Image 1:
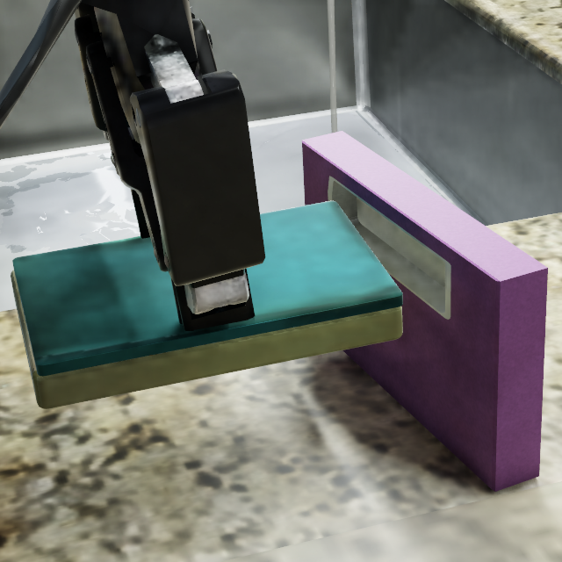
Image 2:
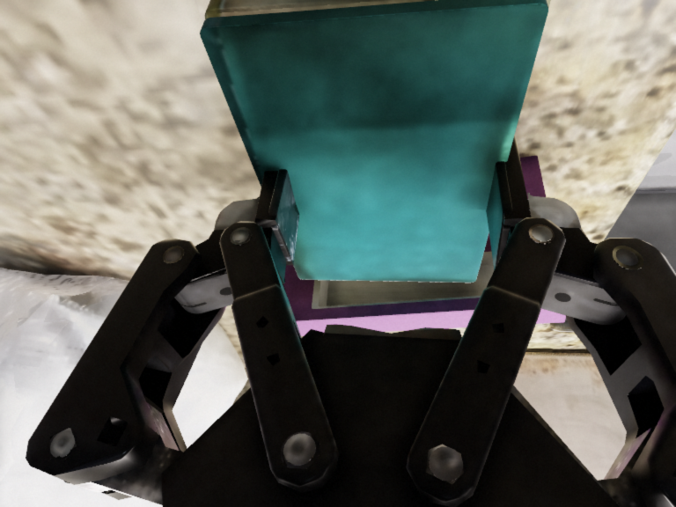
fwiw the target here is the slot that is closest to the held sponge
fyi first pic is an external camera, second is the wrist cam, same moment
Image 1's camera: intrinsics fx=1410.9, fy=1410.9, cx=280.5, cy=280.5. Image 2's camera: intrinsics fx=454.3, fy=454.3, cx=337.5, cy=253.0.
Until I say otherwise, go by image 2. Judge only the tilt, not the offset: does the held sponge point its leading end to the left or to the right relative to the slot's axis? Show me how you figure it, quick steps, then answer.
Leading end at (386, 265)
50 mm back along its center line: (381, 189)
If it were straight, that would be at (354, 193)
The difference has a component of 26.8 px to the right
At about 2.98 px/mm, that's 26.8 / 2.98 = 9.0 mm
Its back end leans asin(9.0 / 50) = 10° that way, so its leading end points to the left
So: left

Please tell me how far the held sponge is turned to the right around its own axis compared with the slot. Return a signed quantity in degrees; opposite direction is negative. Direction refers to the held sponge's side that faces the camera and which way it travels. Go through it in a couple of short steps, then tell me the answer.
Across its leading end, its midline runs from (301, 264) to (476, 265)
Matched to the slot, that would run from (301, 265) to (476, 264)
So it's rolled about 1° to the left
So: -1

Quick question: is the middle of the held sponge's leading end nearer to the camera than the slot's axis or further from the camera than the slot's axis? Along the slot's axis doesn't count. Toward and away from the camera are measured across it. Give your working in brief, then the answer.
Image 2: leading end at (386, 265), slot at (403, 280)
Image 1: leading end at (368, 264), slot at (385, 243)
Let g be the gap along the axis, d the offset away from image 2's camera, and s the offset to the right in image 2
s ≈ -3.8 mm
In image 2 it looks 8.9 mm out along the axis: 0.49 g + 0.87 d + 0.02 s = 8.9
In image 1 it looks 7.3 mm out along the axis: 0.9 g + 0.07 d + 0.43 s = 7.3
Solving: g = 9.5 mm, d = 4.9 mm
So: further

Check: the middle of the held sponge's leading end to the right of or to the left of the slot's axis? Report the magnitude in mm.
3.8 mm left
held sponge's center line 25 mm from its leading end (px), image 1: (296, 278)
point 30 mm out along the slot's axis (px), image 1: (306, 264)
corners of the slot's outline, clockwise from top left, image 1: (331, 178), (445, 262), (445, 316), (333, 227)
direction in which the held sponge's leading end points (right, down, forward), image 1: [0.96, -0.18, 0.20]
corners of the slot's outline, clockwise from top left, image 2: (321, 269), (494, 252), (499, 294), (318, 307)
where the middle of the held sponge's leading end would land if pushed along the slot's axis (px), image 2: (391, 275)
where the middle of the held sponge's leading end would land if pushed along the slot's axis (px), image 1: (393, 258)

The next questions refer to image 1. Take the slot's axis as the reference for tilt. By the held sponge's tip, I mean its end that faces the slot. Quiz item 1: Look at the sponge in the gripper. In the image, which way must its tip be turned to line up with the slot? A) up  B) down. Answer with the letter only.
A

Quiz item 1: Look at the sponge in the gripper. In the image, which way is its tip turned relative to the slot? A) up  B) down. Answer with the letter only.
B
